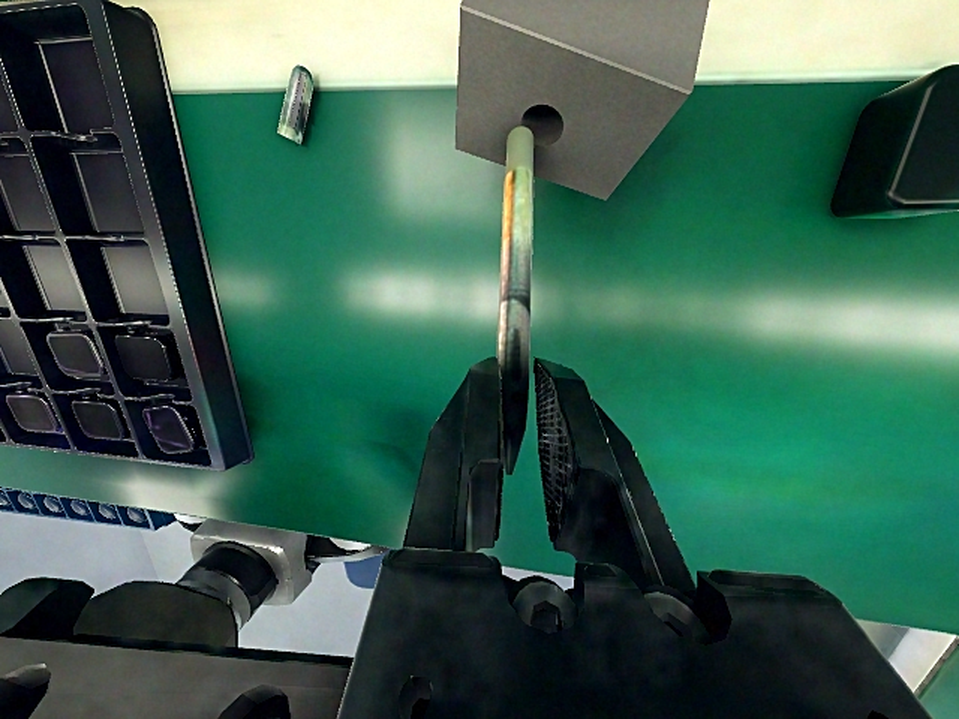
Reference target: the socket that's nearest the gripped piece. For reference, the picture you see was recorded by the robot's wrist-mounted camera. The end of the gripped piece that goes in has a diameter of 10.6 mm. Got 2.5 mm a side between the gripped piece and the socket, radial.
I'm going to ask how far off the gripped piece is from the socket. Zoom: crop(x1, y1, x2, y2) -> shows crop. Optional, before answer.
crop(450, 90, 600, 240)
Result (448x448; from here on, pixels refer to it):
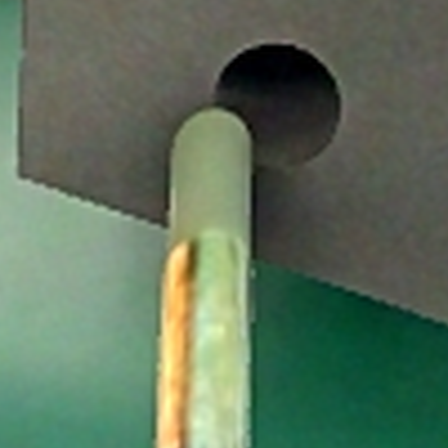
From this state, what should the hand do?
Tilt the gripped piece's rear end 13° left, pivoting on its leading end. Move the gripped piece 6.4 mm right and 4.1 mm towards the camera. Then push it straight in.
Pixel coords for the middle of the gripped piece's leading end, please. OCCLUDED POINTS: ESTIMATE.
[212, 139]
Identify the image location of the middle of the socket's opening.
[275, 110]
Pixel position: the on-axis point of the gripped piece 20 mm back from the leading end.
[207, 285]
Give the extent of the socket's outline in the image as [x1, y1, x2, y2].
[212, 44, 341, 167]
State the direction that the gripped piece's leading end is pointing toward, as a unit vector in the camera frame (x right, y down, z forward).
[0.05, -0.99, 0.15]
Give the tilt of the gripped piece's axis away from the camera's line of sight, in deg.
45
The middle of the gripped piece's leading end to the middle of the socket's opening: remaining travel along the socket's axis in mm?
2.4 mm
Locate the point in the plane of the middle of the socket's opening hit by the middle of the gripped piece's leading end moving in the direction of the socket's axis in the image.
[217, 123]
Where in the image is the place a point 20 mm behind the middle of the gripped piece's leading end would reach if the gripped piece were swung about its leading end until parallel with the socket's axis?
[171, 277]
